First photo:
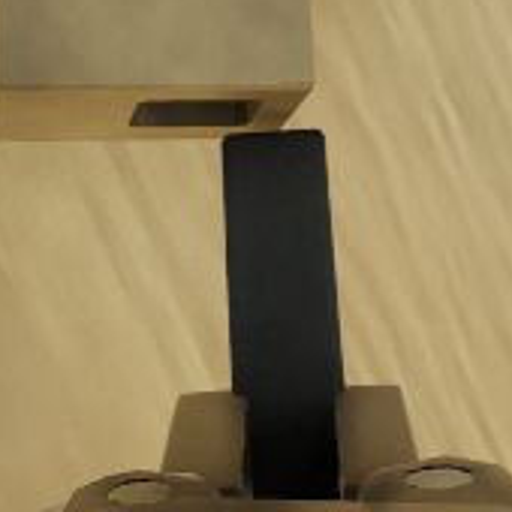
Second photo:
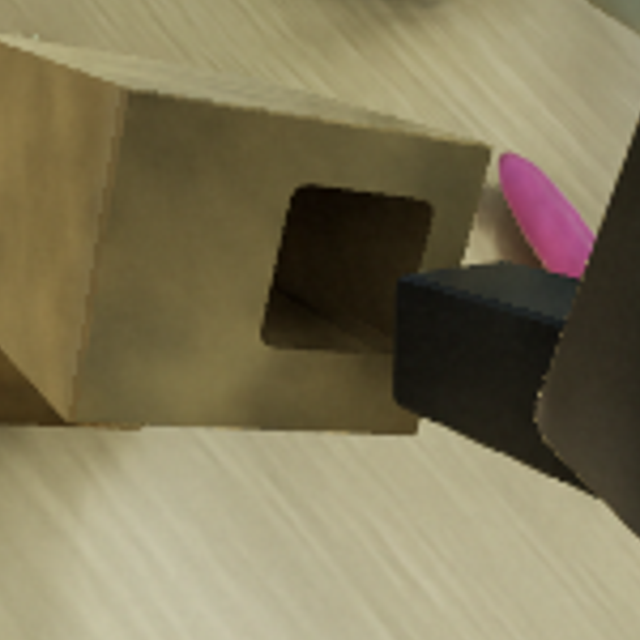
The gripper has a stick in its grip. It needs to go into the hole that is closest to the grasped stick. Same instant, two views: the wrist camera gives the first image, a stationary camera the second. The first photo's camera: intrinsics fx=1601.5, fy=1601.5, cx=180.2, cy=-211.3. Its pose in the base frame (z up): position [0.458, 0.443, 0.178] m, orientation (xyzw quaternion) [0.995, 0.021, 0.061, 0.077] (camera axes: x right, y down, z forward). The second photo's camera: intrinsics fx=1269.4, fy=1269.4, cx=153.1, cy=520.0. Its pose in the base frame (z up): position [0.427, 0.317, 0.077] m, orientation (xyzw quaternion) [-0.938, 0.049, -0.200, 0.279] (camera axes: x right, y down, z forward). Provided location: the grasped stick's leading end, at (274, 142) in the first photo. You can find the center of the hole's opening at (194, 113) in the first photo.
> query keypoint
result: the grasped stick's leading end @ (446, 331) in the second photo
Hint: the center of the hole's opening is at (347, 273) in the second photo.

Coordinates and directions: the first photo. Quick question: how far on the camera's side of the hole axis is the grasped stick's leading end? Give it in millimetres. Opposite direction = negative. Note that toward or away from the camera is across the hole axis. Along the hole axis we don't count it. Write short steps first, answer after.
The first photo: leading end at (274, 142), hole at (194, 113)
The second photo: leading end at (446, 331), hole at (347, 273)
Let g be the gap along the axis, d the offset away from the first photo's camera, and s the offset to the right in the first photo
s ≈ 8.5 mm
In the first photo it looks 3.4 mm out along the axis: 0.98 g + 0.21 d - 0.01 s = 3.4
In the second photo it looks 0.5 mm across the axis (down is positive): 0.89 d - 0.45 s = 0.5
Solving: g = 2.5 mm, d = 4.9 mm
=> -4.9
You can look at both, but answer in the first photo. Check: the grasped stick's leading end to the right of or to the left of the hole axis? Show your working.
Leading end at (274, 142), hole at (194, 113)
Gap along the axis ≈ 2.5 mm
Pushed straight in, it lands at (273, 120)
Its miss has a component of 78.3 px to the right
Scale that way ≈ 9.17 px/mm
Offset = 78.3 / 9.17 = 8.5 mm
=> right
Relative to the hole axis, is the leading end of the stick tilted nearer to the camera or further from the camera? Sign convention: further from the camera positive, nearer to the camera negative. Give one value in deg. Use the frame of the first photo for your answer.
6
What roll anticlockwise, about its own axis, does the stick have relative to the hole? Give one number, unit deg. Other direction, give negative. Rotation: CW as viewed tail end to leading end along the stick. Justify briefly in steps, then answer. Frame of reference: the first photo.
Across its leading end, its midline runs from (223, 146) to (326, 139)
Matched to the hole, that would run from (223, 142) to (325, 143)
So it's rolled about 12° anticlockwise
=> 12
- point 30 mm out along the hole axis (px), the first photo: (206, 412)
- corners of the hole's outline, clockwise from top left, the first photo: (137, 100), (266, 99), (247, 126), (126, 127)
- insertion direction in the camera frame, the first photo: [-0.04, -0.92, 0.40]
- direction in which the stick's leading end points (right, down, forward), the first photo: [-0.03, -0.87, 0.49]
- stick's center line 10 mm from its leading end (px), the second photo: (522, 357)
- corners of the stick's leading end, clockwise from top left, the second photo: (388, 273), (506, 256), (500, 385), (387, 406)
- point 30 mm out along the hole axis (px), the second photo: (592, 397)
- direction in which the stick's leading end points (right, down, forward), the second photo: [-0.37, -0.33, 0.87]
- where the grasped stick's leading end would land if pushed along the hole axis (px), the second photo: (430, 323)
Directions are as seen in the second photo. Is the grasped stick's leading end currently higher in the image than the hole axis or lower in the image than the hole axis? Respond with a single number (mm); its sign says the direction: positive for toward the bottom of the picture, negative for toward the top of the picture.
0.5
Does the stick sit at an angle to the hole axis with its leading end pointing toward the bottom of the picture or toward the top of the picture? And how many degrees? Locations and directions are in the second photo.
5° down
